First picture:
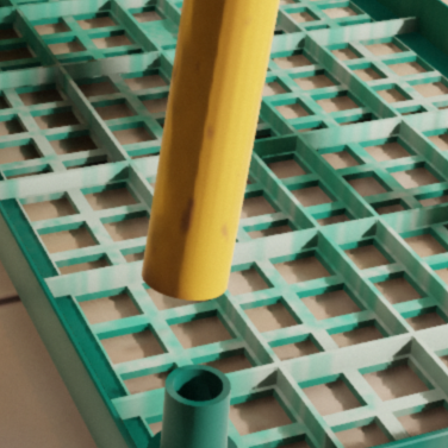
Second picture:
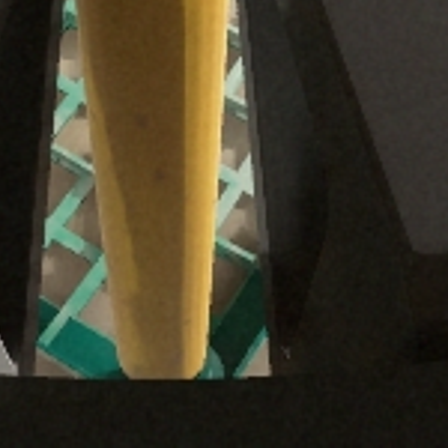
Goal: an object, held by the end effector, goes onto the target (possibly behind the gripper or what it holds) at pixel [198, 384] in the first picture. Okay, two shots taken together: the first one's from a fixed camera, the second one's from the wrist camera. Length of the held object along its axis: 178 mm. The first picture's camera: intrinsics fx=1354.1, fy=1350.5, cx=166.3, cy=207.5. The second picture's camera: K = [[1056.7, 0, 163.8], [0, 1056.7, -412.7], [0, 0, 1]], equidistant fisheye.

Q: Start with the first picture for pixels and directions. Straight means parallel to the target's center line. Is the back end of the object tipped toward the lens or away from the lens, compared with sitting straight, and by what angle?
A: Away from the lens, 8°
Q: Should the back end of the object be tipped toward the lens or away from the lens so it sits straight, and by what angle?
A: Toward the lens, 8°
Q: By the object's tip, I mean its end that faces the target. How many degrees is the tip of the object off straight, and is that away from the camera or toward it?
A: 8°, toward the camera
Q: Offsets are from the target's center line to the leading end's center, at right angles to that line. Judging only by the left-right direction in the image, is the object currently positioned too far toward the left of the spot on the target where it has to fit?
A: Yes
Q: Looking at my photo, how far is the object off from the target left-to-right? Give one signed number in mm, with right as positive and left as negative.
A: -4.8 mm
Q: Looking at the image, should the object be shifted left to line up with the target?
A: No
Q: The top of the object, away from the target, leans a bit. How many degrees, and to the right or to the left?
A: 5° to the right
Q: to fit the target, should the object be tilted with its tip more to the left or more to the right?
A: right
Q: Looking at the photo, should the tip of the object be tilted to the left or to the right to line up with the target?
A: To the right.
